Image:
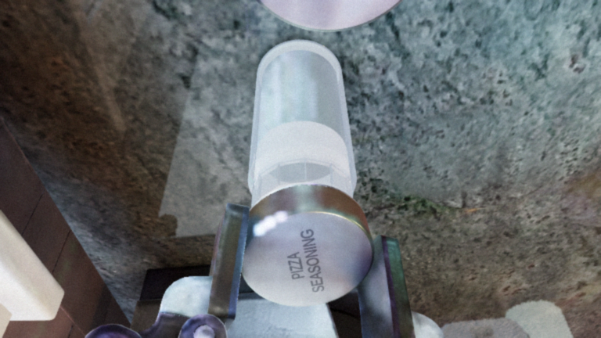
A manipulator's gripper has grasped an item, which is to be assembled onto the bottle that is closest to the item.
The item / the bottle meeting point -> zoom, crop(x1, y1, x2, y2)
crop(170, 110, 390, 330)
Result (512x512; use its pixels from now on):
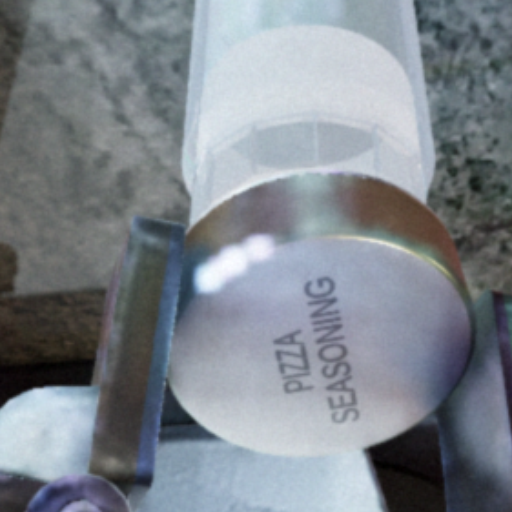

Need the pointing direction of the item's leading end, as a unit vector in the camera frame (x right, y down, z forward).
[-0.09, -0.55, 0.83]

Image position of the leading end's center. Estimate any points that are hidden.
(312, 288)

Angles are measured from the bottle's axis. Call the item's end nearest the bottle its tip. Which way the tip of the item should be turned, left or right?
It should be turned to the right.

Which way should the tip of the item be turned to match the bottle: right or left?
Right

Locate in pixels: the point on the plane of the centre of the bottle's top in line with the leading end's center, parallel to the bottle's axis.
(310, 231)

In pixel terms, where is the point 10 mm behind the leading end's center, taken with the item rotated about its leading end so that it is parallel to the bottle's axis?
(314, 346)

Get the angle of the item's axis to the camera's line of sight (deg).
42

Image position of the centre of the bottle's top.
(310, 239)

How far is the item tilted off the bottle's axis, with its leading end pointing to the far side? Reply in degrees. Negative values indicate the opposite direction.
13

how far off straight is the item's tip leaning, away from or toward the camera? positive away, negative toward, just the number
+13°

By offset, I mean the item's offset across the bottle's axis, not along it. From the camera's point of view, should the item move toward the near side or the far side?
Toward the far side.

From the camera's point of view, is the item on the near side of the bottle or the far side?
The near side.
